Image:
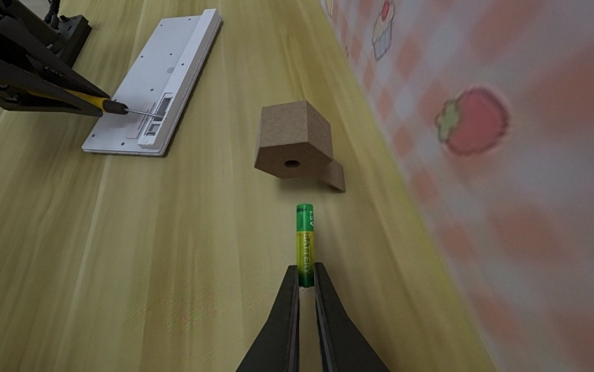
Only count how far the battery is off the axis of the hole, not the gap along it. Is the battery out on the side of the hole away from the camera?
No
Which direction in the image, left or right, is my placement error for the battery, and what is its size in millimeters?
Right, 7.9 mm
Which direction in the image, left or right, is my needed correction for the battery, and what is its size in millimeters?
Left, 7.9 mm
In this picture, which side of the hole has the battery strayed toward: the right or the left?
It has strayed toward the right.
